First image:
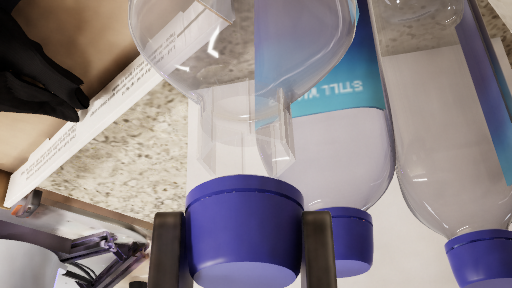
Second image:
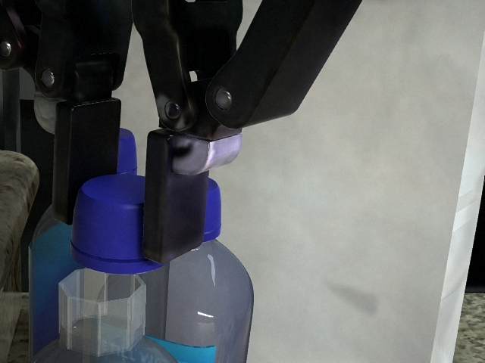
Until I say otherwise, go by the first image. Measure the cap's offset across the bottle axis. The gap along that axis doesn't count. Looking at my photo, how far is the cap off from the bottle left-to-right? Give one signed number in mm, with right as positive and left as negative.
-0.7 mm
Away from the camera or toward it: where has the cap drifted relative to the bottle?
Away from it
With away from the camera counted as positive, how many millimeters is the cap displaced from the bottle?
7.6 mm
